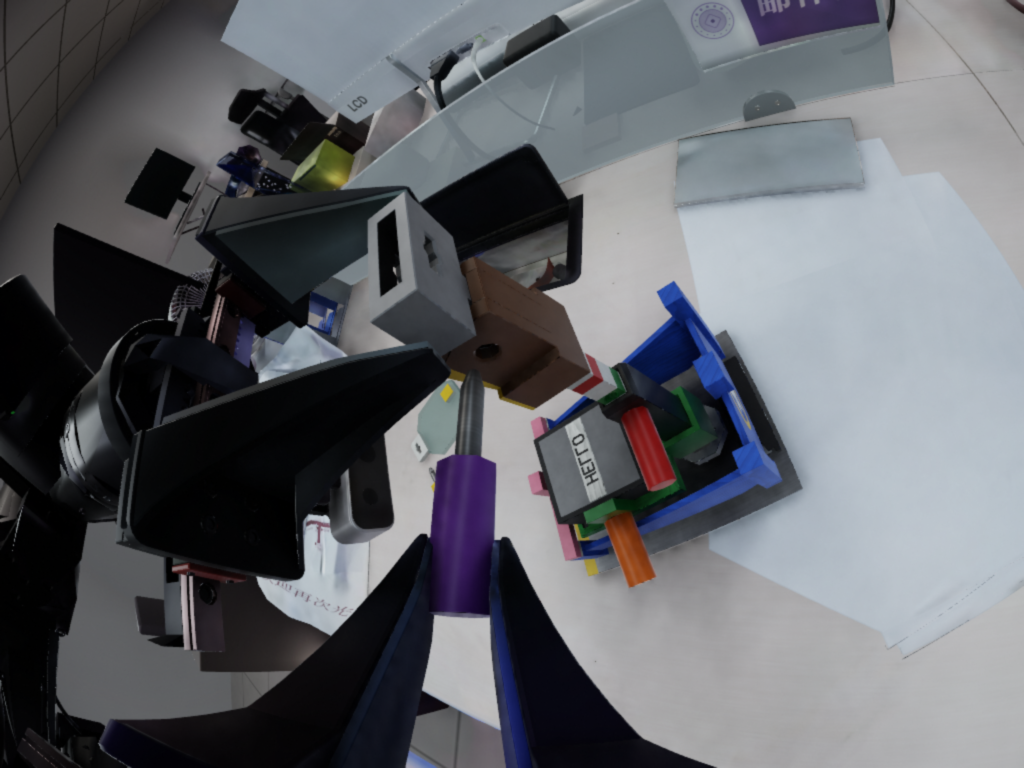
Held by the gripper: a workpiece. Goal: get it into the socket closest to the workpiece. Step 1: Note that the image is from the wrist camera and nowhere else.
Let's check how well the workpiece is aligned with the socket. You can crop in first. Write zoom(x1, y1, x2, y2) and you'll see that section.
zoom(380, 300, 540, 460)
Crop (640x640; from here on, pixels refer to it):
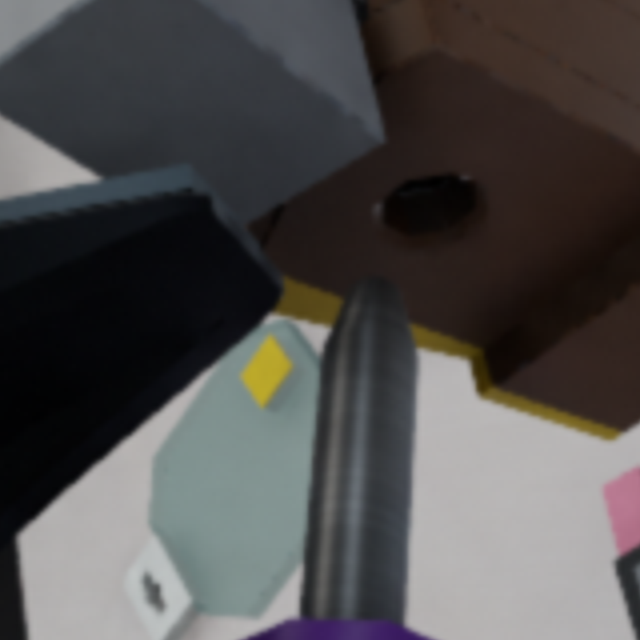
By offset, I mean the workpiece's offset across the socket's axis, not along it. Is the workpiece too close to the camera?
Yes.
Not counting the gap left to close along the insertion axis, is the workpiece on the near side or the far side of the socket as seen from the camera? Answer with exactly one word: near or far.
near
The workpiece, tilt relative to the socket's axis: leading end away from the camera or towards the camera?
away
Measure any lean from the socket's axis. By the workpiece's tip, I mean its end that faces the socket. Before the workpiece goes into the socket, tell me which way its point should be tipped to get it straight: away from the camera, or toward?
Toward
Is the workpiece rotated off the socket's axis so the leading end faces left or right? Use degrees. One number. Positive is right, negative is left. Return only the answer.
+14
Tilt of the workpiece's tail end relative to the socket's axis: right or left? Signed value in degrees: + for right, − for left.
-14
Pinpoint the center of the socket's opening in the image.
(430,211)
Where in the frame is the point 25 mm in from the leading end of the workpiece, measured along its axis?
(353,597)
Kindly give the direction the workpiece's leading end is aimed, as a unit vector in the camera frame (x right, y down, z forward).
[0.01, -0.82, 0.57]
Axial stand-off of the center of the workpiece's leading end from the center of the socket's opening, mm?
7.6 mm
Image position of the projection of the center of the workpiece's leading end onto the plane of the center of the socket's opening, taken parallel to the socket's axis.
(356,207)
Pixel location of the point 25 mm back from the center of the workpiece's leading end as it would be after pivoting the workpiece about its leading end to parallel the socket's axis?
(448,594)
